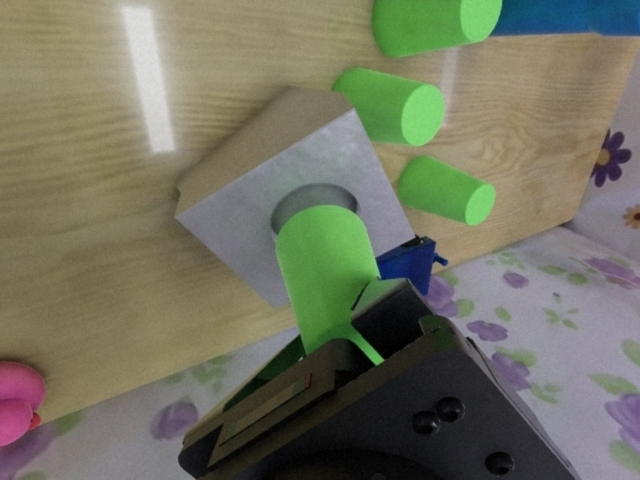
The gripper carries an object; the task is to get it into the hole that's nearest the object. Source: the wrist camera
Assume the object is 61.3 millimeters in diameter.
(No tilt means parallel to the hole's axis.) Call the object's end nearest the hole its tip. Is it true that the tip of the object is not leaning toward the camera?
Yes

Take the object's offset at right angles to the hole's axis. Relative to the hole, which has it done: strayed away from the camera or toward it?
away
